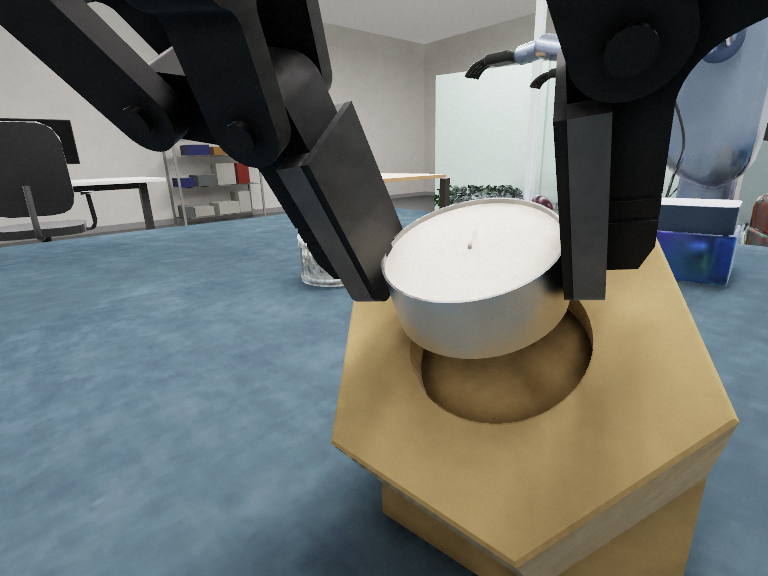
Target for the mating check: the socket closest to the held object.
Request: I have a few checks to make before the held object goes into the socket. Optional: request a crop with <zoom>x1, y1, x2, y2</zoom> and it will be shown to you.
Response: <zoom>330, 150, 660, 480</zoom>
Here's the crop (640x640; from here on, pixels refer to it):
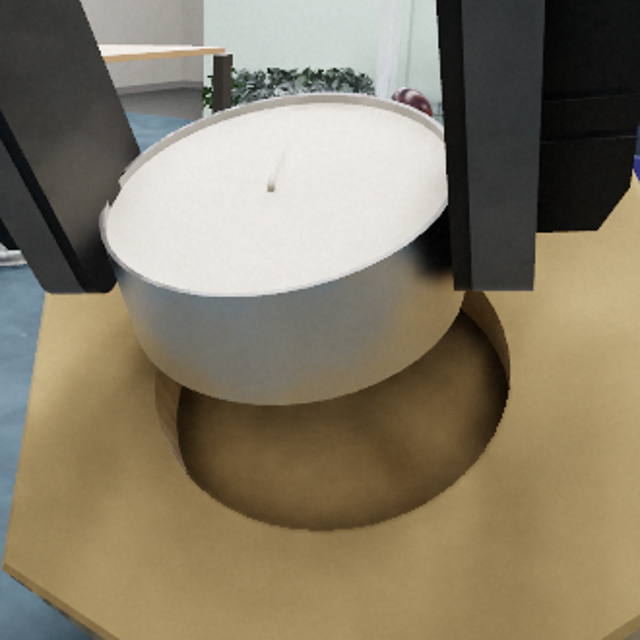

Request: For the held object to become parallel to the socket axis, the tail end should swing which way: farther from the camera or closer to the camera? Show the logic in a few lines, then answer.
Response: If it were straight, the held object would be seen about 38° from end-on
It's seen about 51° from end-on
Its tail end leans 51 - 38 = 13° farther from the camera, so its leading end points closer to the camera
Answer: Closer

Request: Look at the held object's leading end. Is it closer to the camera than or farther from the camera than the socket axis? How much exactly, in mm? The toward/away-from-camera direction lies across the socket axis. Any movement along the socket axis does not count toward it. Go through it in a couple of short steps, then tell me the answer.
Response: Leading end at (290, 286), socket at (318, 362)
Gap along the axis ≈ 6.5 mm
Pushed straight in, it lands at (301, 317)
Its miss has a component of 48.3 px farther from the camera
Scale that way ≈ 6.91 px/mm
Offset = 48.3 / 6.91 = 7.0 mm
Answer: 7.0 mm farther

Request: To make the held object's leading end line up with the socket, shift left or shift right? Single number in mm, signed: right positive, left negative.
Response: 0.2

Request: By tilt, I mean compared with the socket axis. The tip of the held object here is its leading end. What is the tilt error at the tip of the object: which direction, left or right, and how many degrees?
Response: Left, 6°

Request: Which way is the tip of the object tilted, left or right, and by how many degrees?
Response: Left, 6 degrees
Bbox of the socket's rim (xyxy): [154, 229, 510, 529]
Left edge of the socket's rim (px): (156, 411)
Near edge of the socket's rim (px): (374, 524)
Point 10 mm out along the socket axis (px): (301, 314)
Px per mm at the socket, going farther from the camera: 7.3
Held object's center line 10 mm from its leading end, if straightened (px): (271, 232)
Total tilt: 13°
